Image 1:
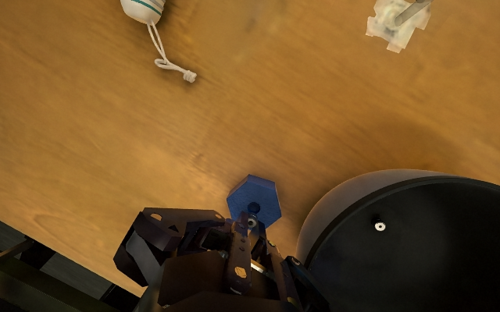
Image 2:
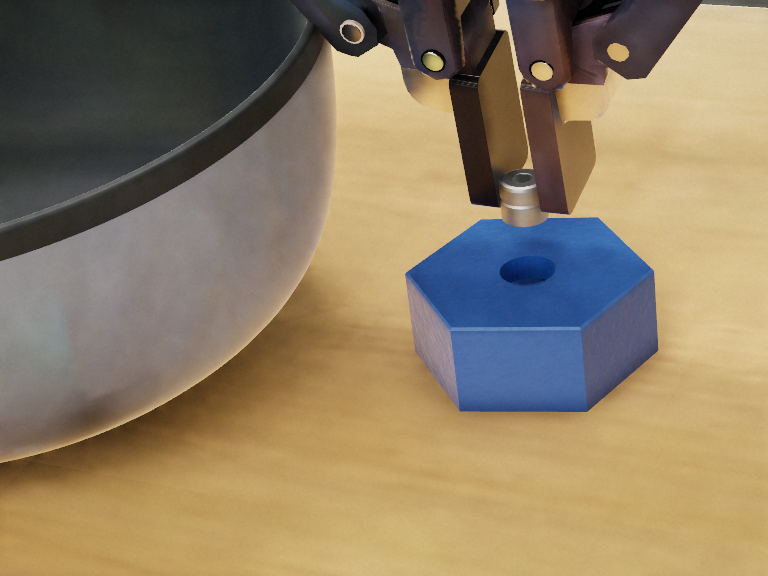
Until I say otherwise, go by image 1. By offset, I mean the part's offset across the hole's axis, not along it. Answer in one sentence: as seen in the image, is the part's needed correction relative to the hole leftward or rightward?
Its needed correction is rightward.
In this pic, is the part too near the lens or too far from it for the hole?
Too far
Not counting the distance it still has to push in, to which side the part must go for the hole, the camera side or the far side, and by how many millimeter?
To the camera side, 3 mm.
